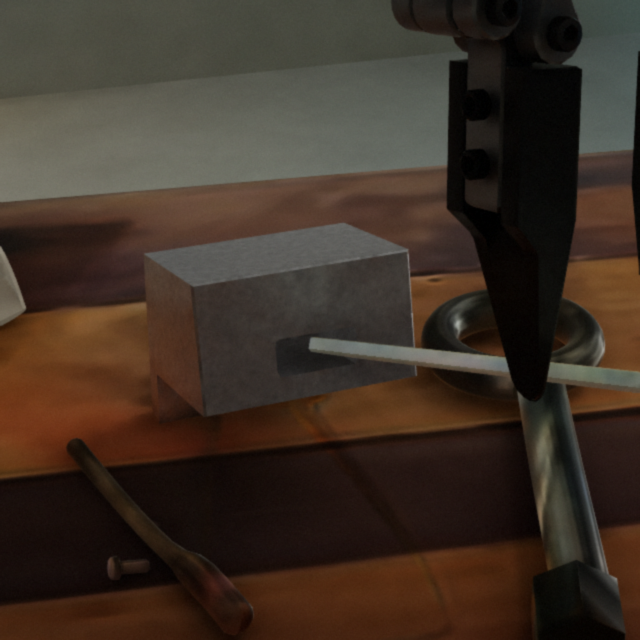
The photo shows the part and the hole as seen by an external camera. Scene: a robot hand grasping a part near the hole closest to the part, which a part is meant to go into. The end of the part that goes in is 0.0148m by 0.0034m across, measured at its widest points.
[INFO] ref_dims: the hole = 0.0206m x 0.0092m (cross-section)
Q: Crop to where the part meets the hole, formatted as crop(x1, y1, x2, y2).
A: crop(250, 270, 490, 510)
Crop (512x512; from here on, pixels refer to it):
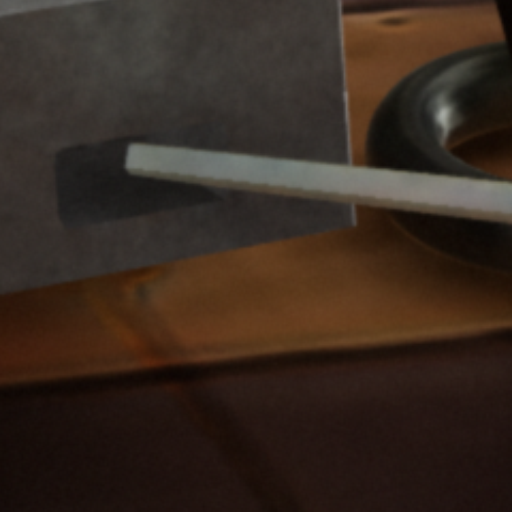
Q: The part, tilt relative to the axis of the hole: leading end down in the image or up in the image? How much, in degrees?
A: 8.2 degrees down
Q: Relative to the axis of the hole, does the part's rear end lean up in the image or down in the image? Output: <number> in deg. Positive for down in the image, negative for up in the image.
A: -8.2
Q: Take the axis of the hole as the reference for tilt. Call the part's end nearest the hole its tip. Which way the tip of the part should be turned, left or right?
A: It should be turned to the right.
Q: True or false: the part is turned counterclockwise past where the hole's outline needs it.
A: False
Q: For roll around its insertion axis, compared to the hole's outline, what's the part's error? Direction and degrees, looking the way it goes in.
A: Clockwise 18.8°
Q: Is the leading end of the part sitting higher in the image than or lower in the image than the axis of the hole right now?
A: Higher
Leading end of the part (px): [155, 162]
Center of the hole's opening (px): [143, 174]
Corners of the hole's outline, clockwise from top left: [52, 150], [226, 119], [232, 198], [59, 230]
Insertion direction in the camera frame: [-0.36, -0.21, 0.91]
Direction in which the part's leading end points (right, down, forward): [-0.53, -0.05, 0.84]
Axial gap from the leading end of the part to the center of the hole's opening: 0.0043 m
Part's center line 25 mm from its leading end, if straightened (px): [243, 217]
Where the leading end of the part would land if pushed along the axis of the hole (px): [141, 153]
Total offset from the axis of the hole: 0.0024 m
